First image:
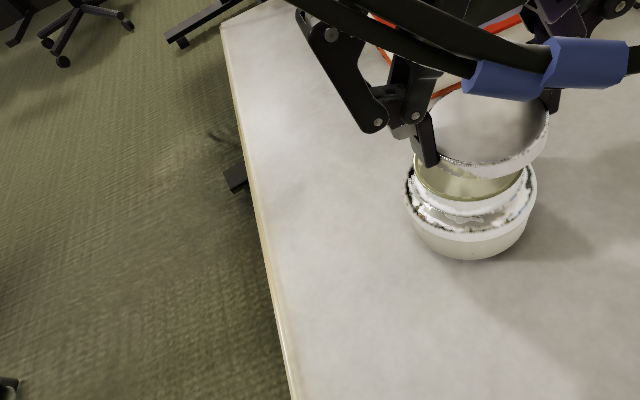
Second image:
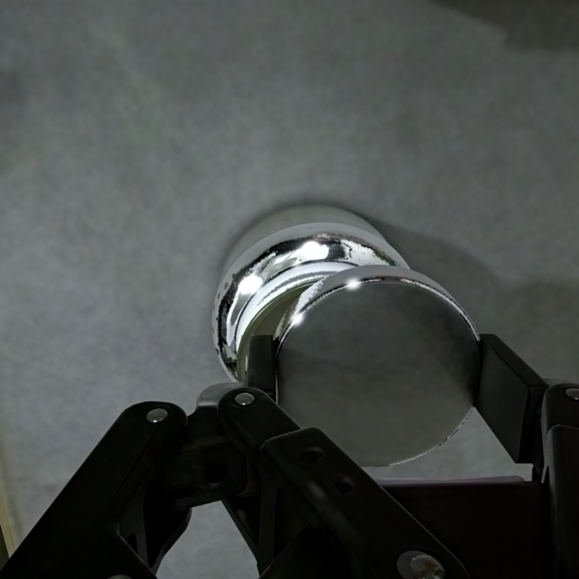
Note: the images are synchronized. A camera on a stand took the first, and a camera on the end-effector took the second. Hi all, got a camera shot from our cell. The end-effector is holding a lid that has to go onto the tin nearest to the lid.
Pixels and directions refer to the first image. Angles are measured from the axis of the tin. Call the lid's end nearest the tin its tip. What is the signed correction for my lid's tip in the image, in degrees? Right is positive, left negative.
-4°
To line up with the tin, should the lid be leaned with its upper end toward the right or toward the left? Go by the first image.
Its upper end should be leaned toward the right.
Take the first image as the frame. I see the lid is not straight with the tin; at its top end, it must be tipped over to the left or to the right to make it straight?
It must be tipped to the right.
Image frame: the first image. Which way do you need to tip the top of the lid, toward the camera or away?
toward
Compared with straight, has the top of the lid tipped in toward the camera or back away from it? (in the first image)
It has tipped 2 degrees back away from the camera.
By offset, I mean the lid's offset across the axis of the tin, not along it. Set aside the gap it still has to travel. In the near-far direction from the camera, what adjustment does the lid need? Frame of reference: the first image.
Move it nearer the camera.
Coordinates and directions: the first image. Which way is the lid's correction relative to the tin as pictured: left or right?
Left
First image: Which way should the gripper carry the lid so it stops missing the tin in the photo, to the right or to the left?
It should carry it to the left.
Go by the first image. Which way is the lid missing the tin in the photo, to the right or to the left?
It's missing it to the right.
